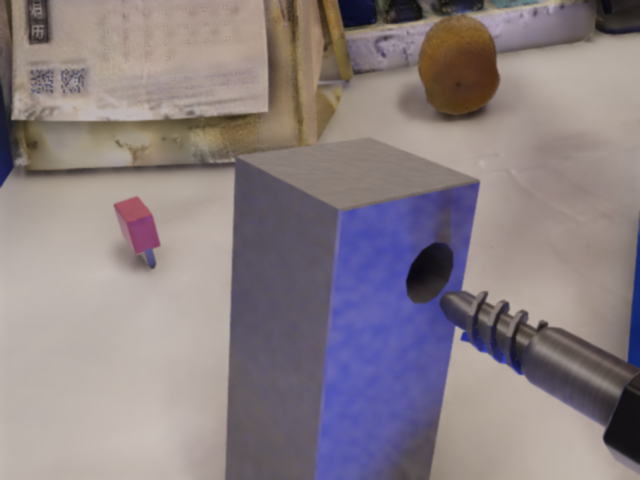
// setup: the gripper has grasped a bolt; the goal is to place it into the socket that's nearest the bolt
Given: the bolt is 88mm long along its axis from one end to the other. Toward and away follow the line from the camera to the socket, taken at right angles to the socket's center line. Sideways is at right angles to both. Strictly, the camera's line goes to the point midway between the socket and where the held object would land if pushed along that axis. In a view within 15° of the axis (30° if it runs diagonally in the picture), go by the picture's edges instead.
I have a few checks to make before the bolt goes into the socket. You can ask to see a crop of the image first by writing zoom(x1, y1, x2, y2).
zoom(370, 210, 640, 480)
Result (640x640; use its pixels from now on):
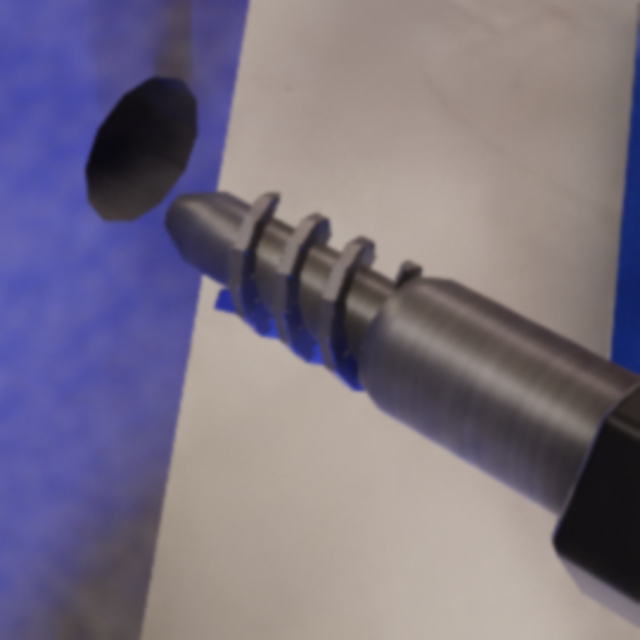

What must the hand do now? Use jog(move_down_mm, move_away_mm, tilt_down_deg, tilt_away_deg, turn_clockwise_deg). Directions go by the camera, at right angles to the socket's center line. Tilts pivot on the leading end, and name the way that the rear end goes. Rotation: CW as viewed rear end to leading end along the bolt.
jog(-3.6, -5.5, 0, -2, 0)

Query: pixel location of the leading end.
(177, 212)

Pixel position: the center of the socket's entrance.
(143, 150)

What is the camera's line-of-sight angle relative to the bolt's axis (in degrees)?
57°

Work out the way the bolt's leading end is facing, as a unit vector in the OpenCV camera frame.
[-0.63, -0.36, 0.69]

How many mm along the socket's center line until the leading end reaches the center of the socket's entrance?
3 mm

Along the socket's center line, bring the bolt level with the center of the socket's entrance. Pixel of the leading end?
(154, 198)
